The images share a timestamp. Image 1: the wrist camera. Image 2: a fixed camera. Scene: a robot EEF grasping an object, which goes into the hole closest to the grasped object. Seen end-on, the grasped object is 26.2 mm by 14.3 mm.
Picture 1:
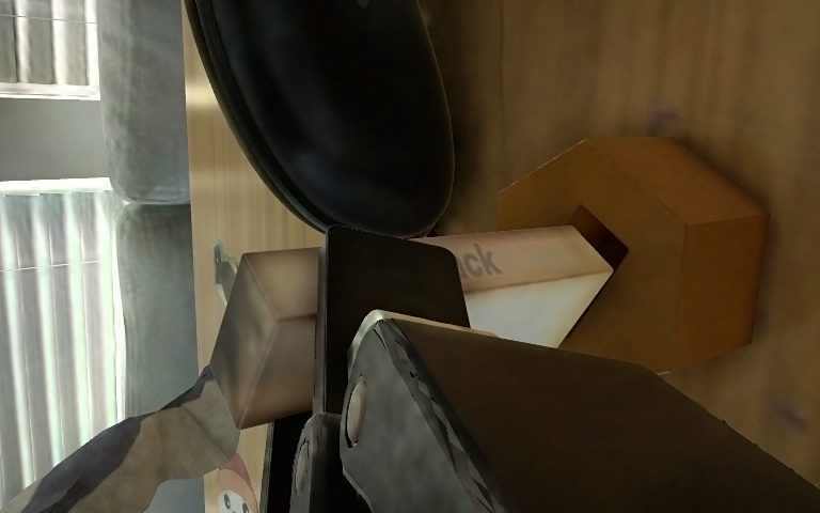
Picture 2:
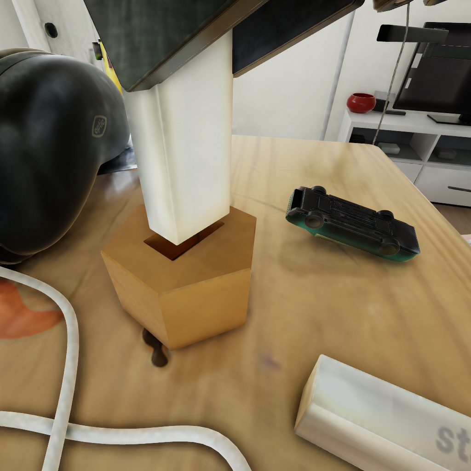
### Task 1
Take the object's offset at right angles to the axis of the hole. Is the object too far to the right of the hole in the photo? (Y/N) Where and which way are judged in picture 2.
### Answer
Y
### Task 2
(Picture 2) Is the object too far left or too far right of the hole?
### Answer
right
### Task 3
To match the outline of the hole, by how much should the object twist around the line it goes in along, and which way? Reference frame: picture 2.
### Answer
Anticlockwise, 2°.
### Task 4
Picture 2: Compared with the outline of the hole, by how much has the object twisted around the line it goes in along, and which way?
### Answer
Clockwise, 2°.
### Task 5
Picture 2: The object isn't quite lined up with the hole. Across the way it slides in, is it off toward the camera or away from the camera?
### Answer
toward
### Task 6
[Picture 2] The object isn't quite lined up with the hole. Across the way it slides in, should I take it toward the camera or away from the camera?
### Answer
away
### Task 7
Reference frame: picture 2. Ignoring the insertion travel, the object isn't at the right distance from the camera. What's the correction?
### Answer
Move it farther from the camera.
